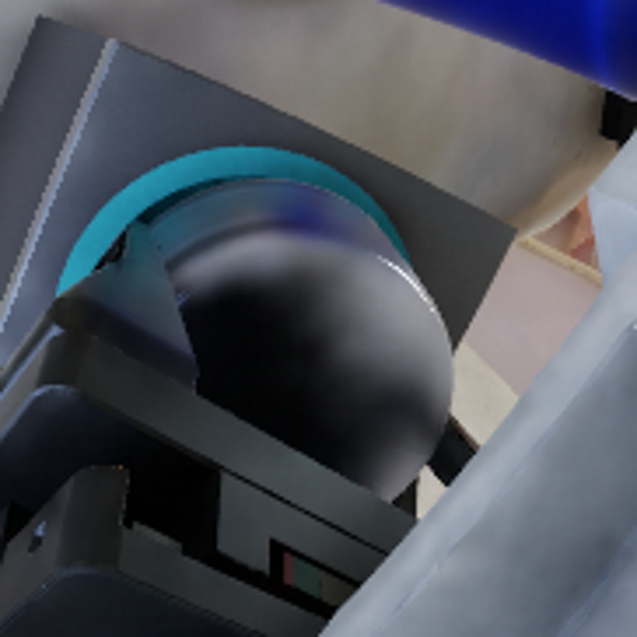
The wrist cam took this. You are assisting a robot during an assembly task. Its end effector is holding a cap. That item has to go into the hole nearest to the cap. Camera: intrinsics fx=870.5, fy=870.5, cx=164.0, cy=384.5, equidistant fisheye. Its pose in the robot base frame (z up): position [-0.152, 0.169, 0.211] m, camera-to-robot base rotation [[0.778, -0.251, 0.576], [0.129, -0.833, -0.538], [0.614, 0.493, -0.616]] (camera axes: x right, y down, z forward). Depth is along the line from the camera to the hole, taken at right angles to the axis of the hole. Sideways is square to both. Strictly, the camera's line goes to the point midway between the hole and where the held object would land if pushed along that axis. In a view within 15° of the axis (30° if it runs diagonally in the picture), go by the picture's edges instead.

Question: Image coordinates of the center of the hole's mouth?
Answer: x=241, y=334

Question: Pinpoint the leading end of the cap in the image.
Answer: x=258, y=329

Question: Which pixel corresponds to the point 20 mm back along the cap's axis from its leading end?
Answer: x=274, y=371

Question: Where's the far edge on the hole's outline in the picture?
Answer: x=309, y=453

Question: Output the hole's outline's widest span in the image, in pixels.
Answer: 317

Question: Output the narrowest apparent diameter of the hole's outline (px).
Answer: 293

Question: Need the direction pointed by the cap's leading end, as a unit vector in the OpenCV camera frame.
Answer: [-0.07, -0.48, 0.87]

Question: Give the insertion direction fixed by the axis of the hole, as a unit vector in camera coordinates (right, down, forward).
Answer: [-0.10, -0.39, 0.92]

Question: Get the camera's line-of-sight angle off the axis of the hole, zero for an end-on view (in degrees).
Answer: 23

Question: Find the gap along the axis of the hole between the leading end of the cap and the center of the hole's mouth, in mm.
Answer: 5

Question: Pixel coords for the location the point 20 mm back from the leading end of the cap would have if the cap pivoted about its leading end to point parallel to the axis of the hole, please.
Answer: x=278, y=362

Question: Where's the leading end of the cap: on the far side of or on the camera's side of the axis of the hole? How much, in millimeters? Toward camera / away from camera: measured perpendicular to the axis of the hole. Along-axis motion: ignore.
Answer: 1 mm to the camera's side

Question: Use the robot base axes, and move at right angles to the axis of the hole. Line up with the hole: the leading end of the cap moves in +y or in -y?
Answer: -y

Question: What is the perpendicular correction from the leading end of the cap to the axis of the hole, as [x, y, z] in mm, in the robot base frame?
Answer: [-2.3, -3.1, -0.9]

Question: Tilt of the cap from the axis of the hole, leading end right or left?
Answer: Right

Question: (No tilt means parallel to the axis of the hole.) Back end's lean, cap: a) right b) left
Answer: b

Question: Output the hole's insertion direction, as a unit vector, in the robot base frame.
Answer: [0.54, -0.18, -0.82]
